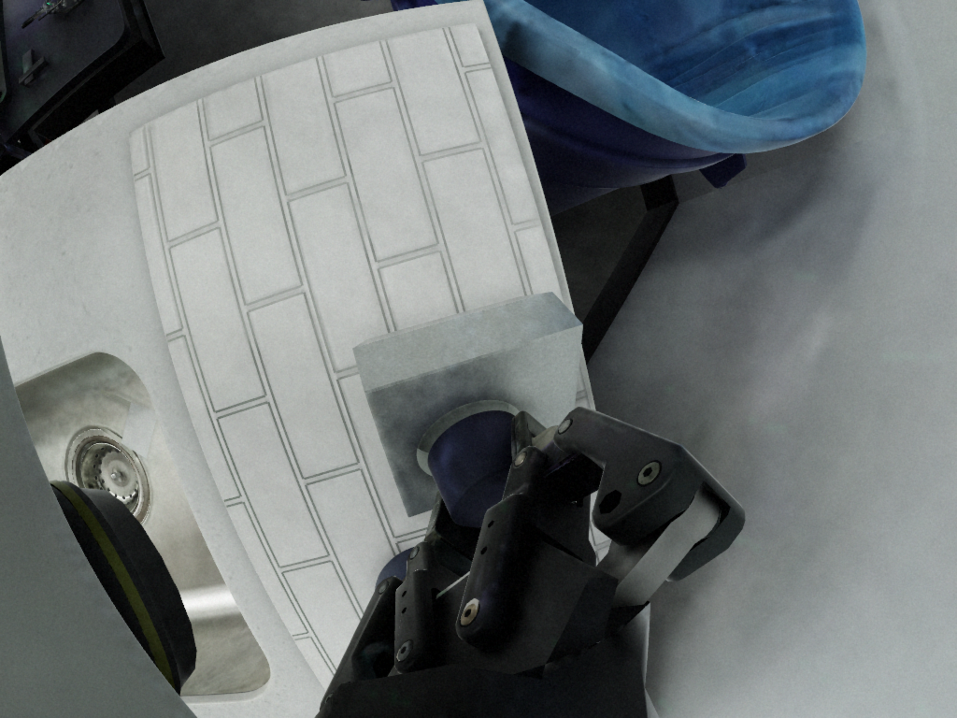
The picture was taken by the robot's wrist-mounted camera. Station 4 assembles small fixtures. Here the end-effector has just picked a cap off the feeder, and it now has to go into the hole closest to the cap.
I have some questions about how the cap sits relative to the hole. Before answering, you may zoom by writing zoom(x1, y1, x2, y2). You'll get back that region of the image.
zoom(370, 350, 560, 540)
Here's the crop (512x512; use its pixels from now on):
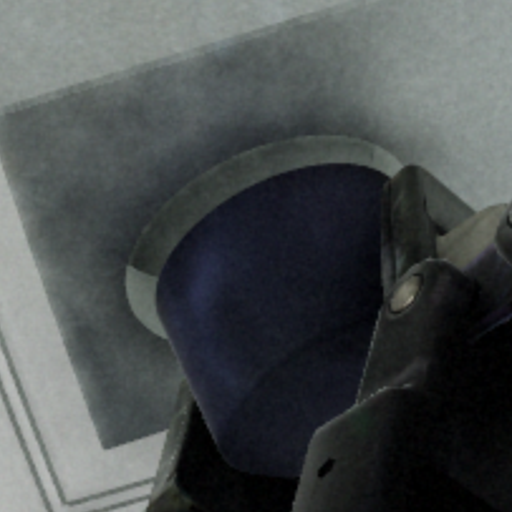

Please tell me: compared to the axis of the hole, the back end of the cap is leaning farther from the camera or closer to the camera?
farther

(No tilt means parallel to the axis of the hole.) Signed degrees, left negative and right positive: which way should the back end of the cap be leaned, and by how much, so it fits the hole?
-1.7°

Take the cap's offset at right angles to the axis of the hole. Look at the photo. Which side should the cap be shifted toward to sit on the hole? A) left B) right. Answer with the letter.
A

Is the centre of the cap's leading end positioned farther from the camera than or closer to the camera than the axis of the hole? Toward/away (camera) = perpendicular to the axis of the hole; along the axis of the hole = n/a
farther
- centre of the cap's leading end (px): [282, 258]
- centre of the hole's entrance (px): [274, 249]
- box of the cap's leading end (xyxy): [152, 159, 405, 344]
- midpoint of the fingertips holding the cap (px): [340, 304]
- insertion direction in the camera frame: [-0.36, -0.60, 0.71]
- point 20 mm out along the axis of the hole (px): [322, 347]
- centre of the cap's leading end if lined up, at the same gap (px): [277, 255]
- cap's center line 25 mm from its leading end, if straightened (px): [345, 382]
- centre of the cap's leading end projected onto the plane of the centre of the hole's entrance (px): [279, 251]
